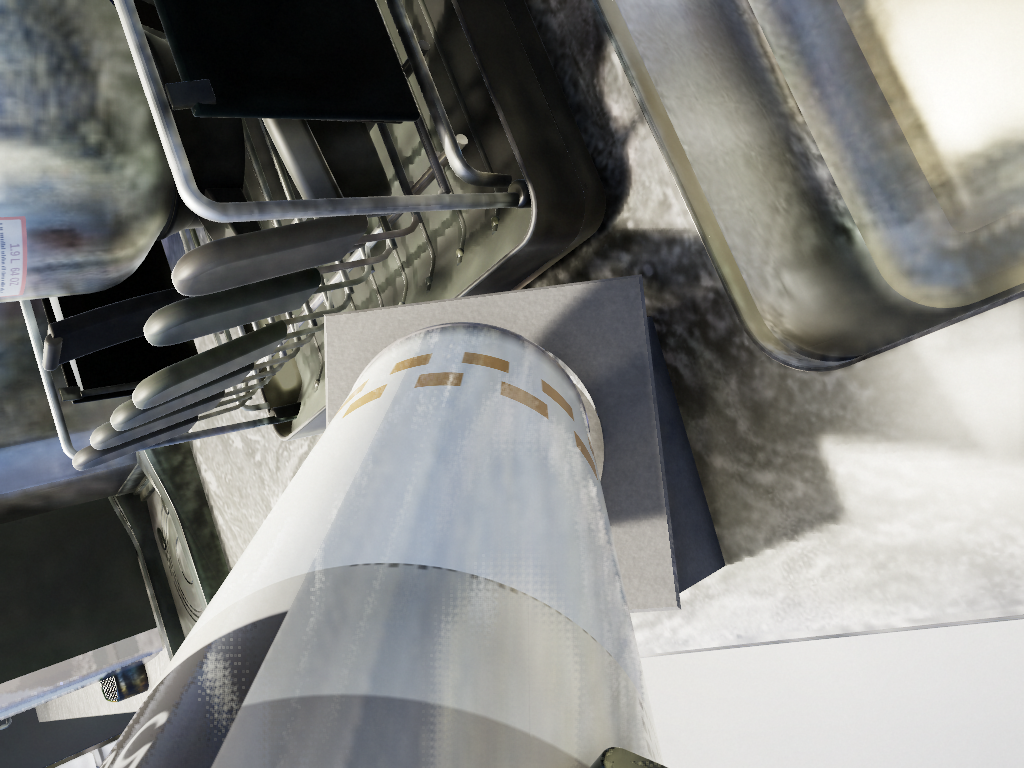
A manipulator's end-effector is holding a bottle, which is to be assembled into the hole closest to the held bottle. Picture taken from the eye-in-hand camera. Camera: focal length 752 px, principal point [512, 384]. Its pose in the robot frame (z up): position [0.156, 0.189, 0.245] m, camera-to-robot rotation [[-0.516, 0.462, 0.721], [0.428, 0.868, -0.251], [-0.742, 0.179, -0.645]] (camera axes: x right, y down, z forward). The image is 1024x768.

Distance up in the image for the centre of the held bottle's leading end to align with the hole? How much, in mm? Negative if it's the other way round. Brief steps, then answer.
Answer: Leading end at [466, 442], hole at [481, 451]
Gap along the axis ≈ 21.6 mm
Pushed straight in, it lands at [480, 450]
Its miss has a component of 1.2 px up in the image
Scale that way ≈ 3.02 px/mm
Offset = 1.2 / 3.02 = 0.4 mm
Answer: -0.4

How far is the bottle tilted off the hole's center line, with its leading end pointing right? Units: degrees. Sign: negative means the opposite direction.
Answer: -7

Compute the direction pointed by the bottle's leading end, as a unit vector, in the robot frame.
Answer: [0.53, -0.50, -0.68]

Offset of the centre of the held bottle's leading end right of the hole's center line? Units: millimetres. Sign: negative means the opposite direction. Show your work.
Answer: Leading end at [466, 442], hole at [481, 451]
Gap along the axis ≈ 21.6 mm
Pushed straight in, it lands at [480, 450]
Its miss has a component of 1.3 px left
Scale that way ≈ 2.97 px/mm
Offset = 1.3 / 2.97 = 0.4 mm
Answer: -0.4

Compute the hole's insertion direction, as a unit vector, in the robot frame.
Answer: [0.70, 0.00, -0.71]

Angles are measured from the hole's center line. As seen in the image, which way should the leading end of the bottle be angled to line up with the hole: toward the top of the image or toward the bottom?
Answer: bottom

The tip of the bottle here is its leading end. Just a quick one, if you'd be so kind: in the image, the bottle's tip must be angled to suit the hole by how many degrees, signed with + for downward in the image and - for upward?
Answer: +30°

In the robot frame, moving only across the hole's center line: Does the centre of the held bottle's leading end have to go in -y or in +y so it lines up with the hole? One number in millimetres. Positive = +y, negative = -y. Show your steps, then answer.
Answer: Move right ≈ 0.4 mm, along [-0.64, 0.43, -0.63]
Move down in the image ≈ 0.4 mm, along [0.31, 0.90, 0.31]
y: 0.4 × 0.43 + 0.4 × 0.9 = 0.5 mm
Answer: 0.5

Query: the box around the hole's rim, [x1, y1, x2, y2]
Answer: [366, 334, 602, 575]

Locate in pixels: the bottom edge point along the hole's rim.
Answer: [480, 576]

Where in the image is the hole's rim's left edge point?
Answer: [366, 453]

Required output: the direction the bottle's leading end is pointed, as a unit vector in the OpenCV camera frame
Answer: [0.01, -0.31, 0.95]

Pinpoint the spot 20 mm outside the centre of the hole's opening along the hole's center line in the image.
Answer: [468, 444]

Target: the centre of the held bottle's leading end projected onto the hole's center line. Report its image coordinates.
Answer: [467, 443]

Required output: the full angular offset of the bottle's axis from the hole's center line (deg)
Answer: 31
